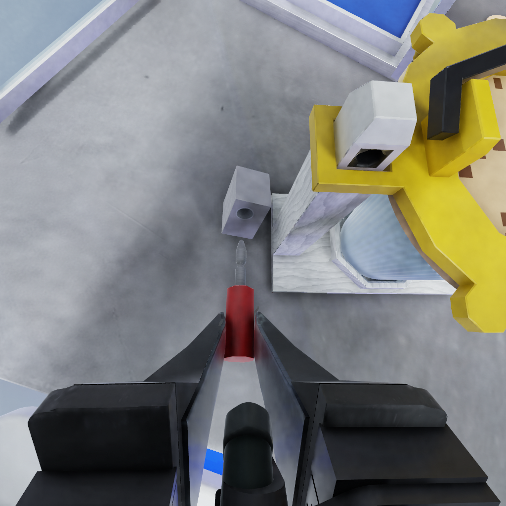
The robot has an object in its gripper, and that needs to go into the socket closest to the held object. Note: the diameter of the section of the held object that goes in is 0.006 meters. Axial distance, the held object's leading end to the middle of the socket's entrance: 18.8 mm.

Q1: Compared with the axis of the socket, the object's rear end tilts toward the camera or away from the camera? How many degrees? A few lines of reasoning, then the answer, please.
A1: Leading end at (241, 241)
50 mm back along its center line: (239, 323)
If it were straight, that would be at (240, 323)
The difference has a component of 0.1 px away from the camera
At about 0.64 px/mm, that's 0.1 / 0.64 = 0.2 mm
Its rear end leans asin(0.2 / 50) = 0° that way
Final answer: 0 deg

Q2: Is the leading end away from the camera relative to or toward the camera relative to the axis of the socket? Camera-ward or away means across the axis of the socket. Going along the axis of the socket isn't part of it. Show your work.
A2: Leading end at (241, 241), socket at (244, 213)
Gap along the axis ≈ 18.8 mm
Pushed straight in, it lands at (241, 216)
Its miss has a component of 3.0 px away from the camera
Scale that way ≈ 1.04 px/mm
Offset = 3.0 / 1.04 = 2.9 mm
Final answer: Away
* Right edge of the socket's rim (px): (252, 213)
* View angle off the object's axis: 55 deg
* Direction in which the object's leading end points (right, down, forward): [0.00, -0.85, 0.53]
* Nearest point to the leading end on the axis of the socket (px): (244, 238)
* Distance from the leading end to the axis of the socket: 3.5 mm
